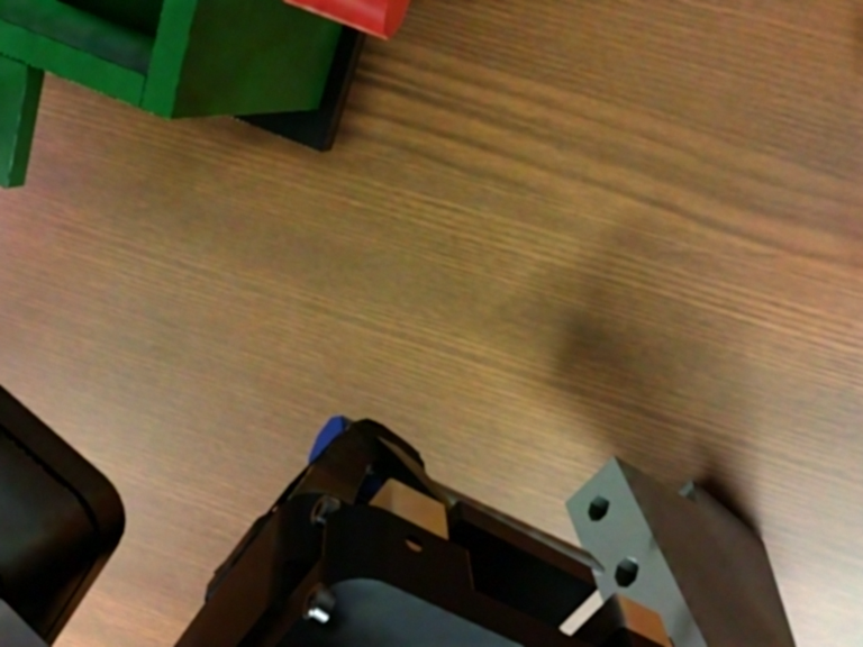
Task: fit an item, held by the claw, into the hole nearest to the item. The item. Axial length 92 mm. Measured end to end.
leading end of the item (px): (602, 571)
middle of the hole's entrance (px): (626, 572)
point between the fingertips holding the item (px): (356, 459)
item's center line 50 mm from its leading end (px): (462, 507)
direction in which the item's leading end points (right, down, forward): [0.81, 0.44, 0.38]
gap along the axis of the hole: 12.3 mm
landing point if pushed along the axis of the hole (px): (631, 586)
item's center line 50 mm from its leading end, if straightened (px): (469, 503)
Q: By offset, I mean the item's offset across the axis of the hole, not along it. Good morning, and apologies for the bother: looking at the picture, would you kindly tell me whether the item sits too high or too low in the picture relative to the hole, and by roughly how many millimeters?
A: Too low, by 2.9 mm
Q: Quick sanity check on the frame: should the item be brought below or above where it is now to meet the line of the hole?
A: Above
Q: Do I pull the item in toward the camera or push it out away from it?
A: Push it out away from the camera, 4.3 mm.
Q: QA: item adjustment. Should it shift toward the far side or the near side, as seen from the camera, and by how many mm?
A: Far side, 4.3 mm
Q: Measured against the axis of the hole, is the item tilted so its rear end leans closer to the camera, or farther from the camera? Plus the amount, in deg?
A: farther, 3 deg
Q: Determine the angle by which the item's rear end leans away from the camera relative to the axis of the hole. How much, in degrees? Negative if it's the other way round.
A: 3
